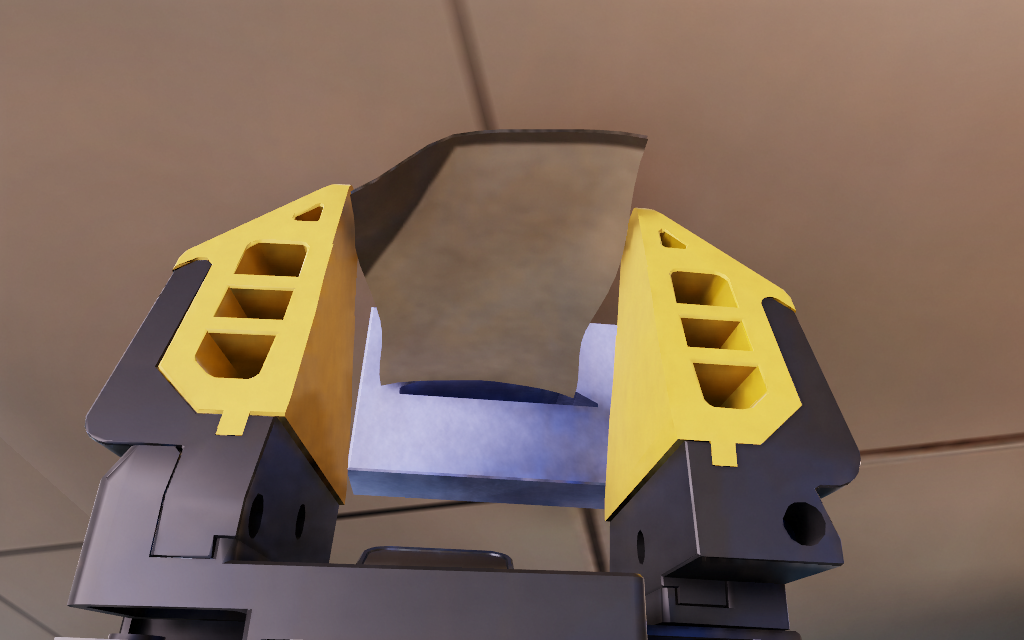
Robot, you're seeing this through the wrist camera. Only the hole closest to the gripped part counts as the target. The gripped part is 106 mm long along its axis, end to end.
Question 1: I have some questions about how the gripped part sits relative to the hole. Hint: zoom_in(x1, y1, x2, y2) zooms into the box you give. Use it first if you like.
zoom_in(230, 60, 720, 550)
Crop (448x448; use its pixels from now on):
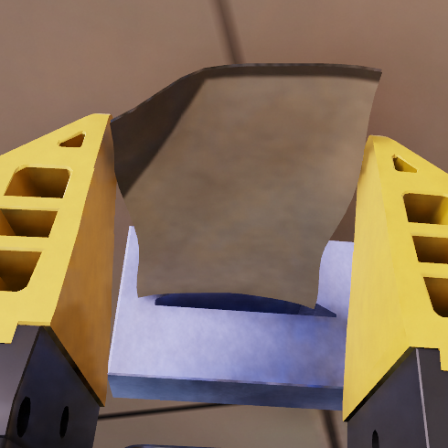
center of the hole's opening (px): [246, 301]
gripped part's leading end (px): [226, 297]
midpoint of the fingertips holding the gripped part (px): [240, 141]
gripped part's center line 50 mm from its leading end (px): [238, 215]
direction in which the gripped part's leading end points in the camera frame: [-0.10, 0.50, 0.86]
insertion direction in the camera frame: [-0.09, 0.52, 0.85]

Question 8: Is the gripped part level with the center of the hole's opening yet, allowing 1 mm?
yes
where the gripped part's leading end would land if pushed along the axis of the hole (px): [226, 298]

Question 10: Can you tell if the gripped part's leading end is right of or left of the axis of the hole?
left

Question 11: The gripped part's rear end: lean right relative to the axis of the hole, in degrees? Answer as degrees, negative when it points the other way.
1

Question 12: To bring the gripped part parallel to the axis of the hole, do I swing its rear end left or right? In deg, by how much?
left, 1°

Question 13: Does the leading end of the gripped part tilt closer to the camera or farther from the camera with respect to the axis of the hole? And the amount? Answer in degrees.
farther, 1°
